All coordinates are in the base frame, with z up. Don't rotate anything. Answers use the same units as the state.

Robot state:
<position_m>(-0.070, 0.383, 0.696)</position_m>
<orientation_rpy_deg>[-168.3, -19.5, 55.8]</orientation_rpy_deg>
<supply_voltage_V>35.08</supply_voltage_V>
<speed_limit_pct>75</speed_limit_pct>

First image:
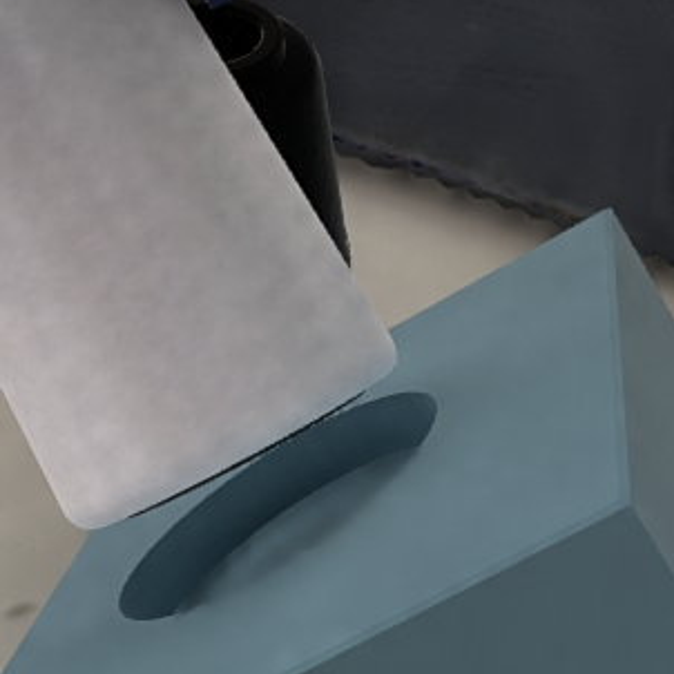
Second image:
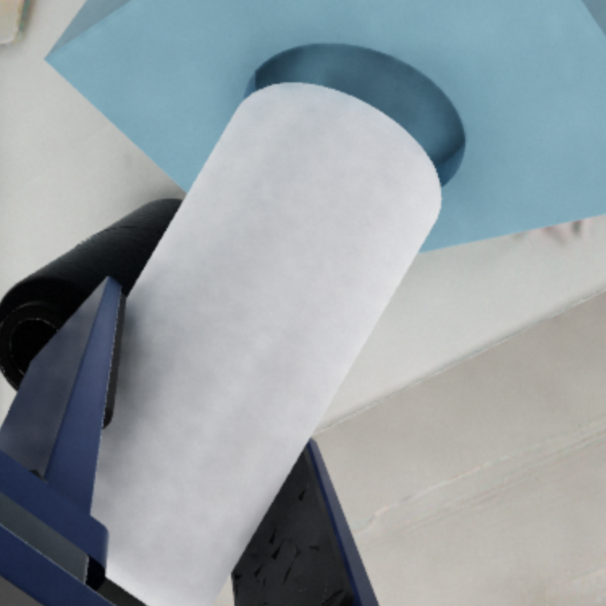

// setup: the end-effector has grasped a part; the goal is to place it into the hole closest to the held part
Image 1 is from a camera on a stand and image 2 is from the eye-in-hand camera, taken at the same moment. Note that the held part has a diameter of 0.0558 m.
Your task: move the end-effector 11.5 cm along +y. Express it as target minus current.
(0.000, 0.115, 0.000)
